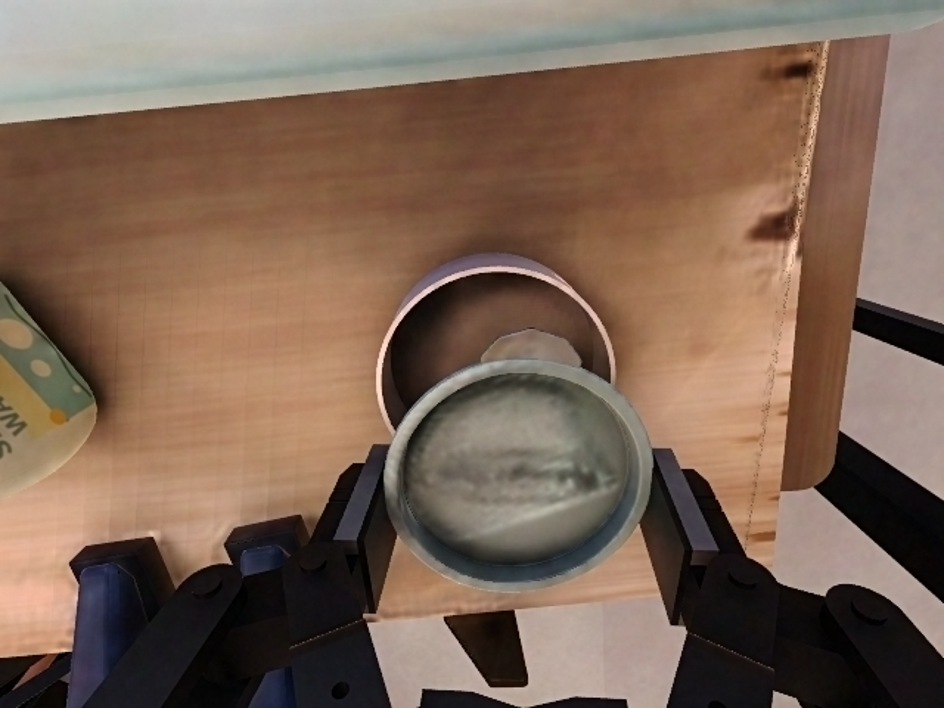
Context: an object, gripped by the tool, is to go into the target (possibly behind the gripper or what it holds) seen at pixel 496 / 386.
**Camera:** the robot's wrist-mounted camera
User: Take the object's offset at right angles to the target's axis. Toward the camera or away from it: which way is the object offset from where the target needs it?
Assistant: Away

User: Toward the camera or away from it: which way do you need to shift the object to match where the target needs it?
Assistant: Toward

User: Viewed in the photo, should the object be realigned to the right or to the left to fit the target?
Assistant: Left

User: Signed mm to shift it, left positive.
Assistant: 1.3 mm

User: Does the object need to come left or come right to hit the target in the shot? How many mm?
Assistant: Left, 1.3 mm
